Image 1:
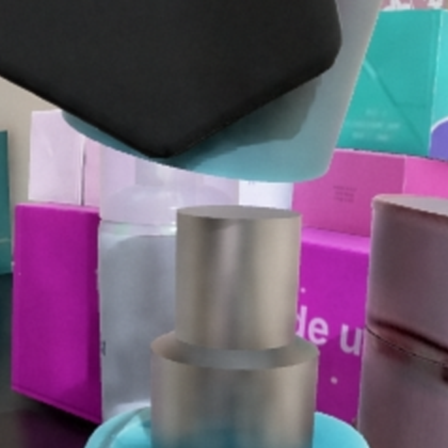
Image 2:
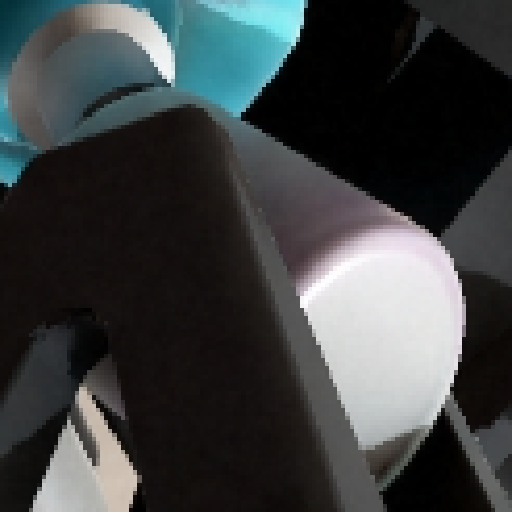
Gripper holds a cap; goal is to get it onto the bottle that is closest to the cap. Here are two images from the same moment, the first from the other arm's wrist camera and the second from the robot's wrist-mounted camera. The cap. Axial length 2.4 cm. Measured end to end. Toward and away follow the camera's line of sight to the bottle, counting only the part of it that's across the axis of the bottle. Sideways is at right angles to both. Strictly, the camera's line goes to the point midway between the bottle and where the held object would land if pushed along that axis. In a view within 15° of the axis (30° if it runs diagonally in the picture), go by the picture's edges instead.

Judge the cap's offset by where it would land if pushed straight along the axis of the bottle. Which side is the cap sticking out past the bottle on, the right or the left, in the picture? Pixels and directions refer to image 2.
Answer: left
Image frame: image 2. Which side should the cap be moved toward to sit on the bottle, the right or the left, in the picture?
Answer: right
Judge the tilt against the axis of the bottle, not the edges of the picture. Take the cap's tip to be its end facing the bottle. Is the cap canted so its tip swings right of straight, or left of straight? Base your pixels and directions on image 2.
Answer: Left
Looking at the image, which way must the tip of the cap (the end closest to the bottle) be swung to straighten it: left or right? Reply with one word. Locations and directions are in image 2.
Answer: right
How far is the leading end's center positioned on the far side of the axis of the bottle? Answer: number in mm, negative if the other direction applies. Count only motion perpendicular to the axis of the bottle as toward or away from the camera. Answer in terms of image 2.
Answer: 1.8
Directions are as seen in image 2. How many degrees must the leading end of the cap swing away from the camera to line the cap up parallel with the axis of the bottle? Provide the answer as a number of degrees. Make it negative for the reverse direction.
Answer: 9
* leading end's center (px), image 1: (196,130)
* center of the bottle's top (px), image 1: (238,211)
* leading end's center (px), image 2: (132,225)
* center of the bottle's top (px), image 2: (131,144)
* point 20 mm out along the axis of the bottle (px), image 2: (216,282)
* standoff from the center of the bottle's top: 6.6 mm
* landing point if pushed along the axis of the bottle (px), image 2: (107,182)
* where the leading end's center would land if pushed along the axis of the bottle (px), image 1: (195,211)
